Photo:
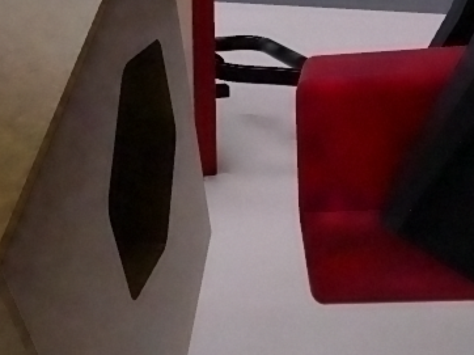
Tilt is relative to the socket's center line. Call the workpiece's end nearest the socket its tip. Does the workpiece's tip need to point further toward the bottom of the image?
No
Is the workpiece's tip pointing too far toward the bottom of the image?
Yes
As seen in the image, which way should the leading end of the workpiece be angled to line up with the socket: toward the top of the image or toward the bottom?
top
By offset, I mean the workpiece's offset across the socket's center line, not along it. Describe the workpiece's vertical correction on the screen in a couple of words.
Move it up
